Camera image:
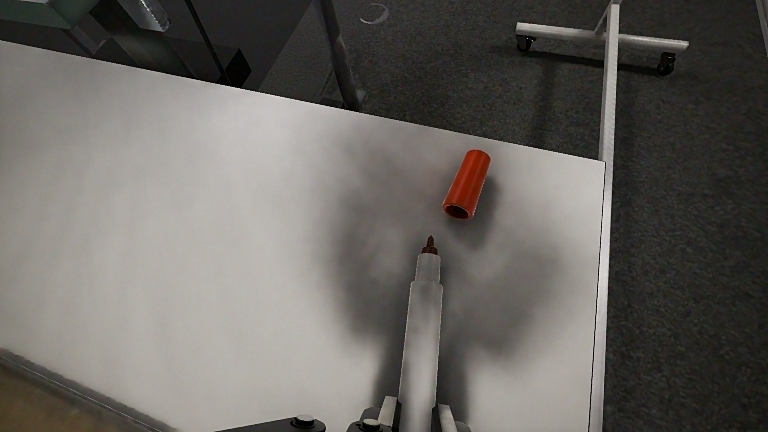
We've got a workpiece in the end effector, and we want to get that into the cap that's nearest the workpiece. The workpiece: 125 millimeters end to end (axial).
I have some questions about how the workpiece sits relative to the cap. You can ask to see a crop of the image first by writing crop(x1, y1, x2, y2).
crop(370, 170, 490, 290)
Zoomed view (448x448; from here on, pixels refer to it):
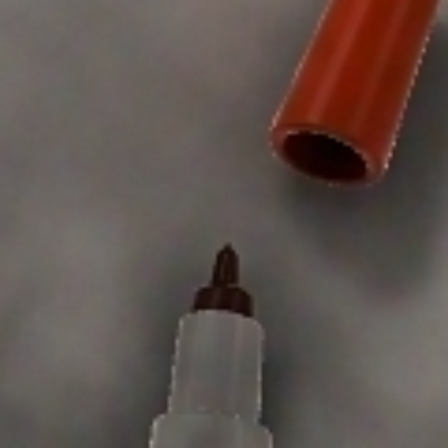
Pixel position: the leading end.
(228,242)
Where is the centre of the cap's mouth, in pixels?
(324,157)
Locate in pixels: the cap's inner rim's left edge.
(282,142)
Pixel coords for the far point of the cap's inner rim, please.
(316,175)
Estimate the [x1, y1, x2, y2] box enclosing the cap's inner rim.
[282, 133, 367, 181]
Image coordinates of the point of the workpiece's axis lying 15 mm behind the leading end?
(219,345)
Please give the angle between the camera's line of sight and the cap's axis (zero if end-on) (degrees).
64
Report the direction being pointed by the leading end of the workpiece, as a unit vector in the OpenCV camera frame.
[0.15, -0.88, 0.45]
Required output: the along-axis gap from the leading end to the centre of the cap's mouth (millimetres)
15
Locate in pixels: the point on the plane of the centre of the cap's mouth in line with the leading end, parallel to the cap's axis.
(267,147)
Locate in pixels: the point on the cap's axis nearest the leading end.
(286,255)
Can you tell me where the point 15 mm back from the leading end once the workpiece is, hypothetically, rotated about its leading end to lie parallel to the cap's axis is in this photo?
(188,340)
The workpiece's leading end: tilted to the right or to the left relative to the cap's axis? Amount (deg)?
16° left
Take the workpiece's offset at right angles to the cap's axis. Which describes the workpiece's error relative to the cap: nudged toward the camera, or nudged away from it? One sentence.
It's nudged away from the camera.
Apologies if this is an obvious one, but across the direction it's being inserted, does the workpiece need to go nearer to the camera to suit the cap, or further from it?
nearer
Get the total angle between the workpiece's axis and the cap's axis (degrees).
16
